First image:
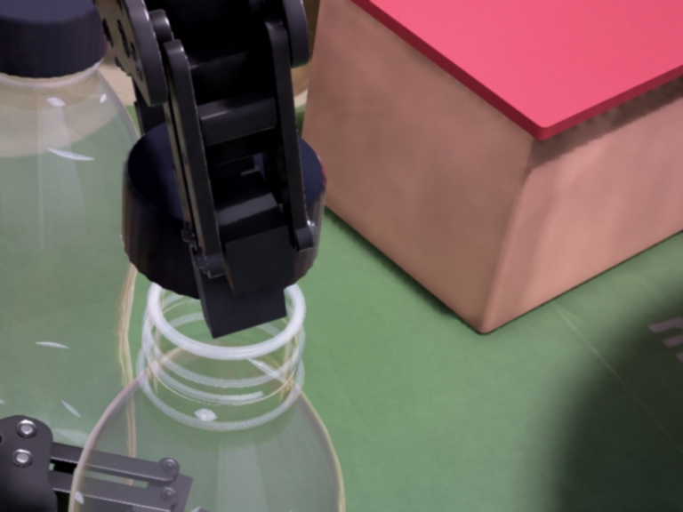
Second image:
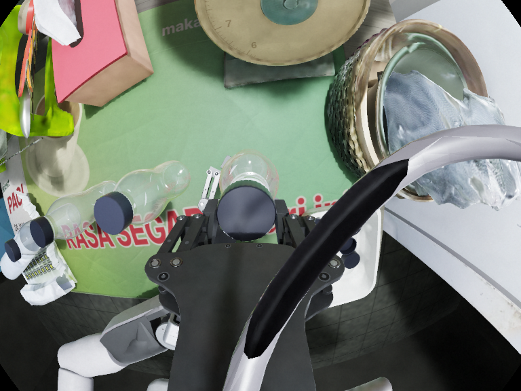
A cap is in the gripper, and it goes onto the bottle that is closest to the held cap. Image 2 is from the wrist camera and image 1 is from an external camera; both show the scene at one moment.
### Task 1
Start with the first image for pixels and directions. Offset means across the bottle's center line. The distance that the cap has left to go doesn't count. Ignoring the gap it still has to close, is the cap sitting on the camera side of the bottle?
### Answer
No
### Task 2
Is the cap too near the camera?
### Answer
No
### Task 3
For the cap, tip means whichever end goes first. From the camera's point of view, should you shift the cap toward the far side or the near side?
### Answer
The near side
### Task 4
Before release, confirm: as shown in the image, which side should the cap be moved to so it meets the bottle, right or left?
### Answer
Right
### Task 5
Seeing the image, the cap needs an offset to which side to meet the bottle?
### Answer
The right
